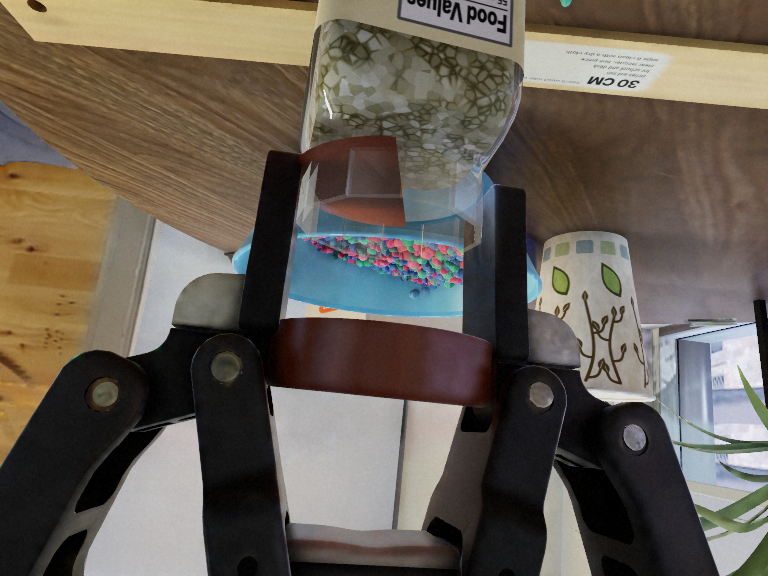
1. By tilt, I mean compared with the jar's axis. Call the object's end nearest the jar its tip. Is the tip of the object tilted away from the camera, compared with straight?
No

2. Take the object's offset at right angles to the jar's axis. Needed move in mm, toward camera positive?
3.4 mm

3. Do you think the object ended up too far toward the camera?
No

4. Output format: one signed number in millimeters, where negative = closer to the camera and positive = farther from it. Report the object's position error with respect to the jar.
3.4
